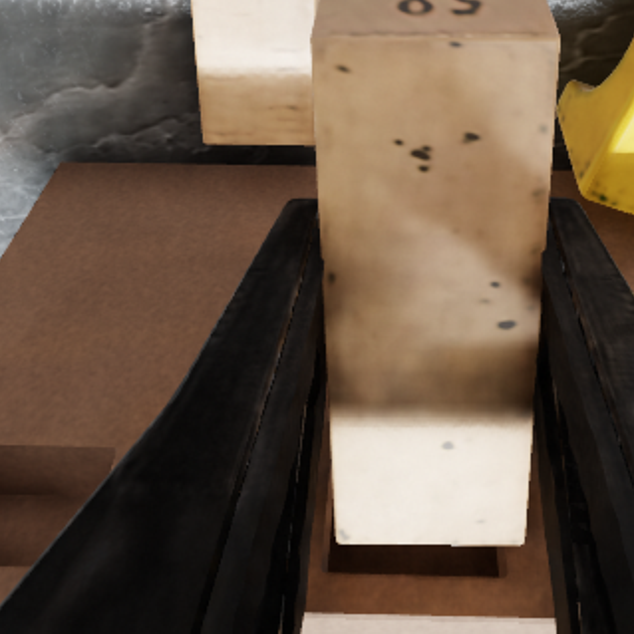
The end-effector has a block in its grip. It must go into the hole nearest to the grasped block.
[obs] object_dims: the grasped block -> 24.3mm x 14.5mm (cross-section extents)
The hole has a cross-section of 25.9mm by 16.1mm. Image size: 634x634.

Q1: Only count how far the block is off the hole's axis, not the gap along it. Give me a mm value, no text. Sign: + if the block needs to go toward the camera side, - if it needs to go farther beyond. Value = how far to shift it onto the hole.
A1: -4
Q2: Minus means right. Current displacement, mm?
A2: -2 mm
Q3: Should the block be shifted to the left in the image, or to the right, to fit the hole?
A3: It should be shifted to the left.
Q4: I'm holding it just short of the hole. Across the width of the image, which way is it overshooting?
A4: To the right.
